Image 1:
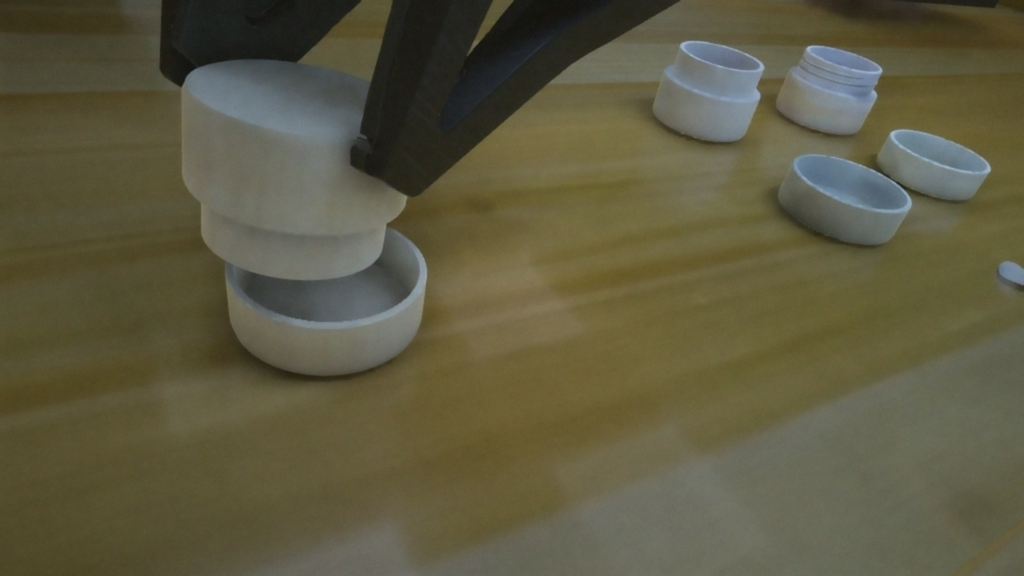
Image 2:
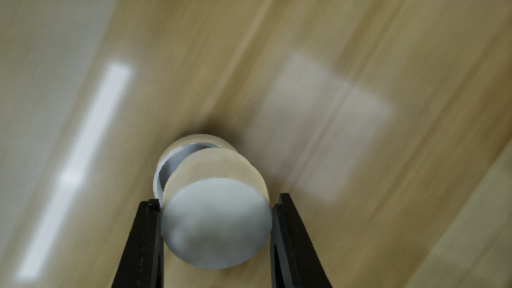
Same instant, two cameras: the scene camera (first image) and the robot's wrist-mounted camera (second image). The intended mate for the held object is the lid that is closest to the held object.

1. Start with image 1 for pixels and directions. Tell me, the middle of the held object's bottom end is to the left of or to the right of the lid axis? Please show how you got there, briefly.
Leading end at [296, 233], lid at [330, 263]
Gap along the axis ≈ 5.0 mm
Pushed straight in, it lands at [296, 258]
Its miss has a component of 33.5 px to the left
Scale that way ≈ 6.04 px/mm
Offset = 33.5 / 6.04 = 5.5 mm
Answer: Left
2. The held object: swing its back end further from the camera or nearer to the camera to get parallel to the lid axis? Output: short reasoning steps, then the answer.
If it were straight, the held object would be seen about 56° from end-on
It's seen about 61° from end-on
Its back end leans 61 - 56 = 5° further from the camera, so its leading end points nearer to the camera
Answer: Nearer
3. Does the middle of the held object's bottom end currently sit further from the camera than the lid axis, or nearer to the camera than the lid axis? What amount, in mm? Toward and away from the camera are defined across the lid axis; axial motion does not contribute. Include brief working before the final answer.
Image 1: leading end at [296, 233], lid at [330, 263]
Image 2: leading end at [215, 184], lid at [200, 187]
Let g be the gap along the axis, d the offset away from image 1's camera, and s the offset to the right in image 1
s ≈ -5.6 mm
In image 1 it looks 4.9 mm out along the axis: 0.81 g + 0.59 d + 0.02 s = 4.9
In image 2 it looks 4.9 mm across the axis (right is positive): 0.74 d - 0.67 s = 4.9
Solving: g = 5.1 mm, d = 1.6 mm
Answer: Further, 1.6 mm
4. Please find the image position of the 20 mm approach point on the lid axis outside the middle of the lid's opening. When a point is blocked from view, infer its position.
[331, 159]
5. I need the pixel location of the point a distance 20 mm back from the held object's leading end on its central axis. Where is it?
[306, 119]
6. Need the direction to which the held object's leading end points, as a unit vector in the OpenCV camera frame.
[-0.24, 0.83, 0.50]
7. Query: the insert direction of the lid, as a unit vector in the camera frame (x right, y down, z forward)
[-0.18, 0.79, 0.59]
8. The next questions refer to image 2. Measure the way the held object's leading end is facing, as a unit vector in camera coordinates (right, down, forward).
[-0.11, -0.43, 0.89]
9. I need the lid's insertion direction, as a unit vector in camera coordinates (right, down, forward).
[-0.11, -0.32, 0.94]
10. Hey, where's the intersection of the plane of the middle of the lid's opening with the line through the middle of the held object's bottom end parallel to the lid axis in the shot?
[214, 179]
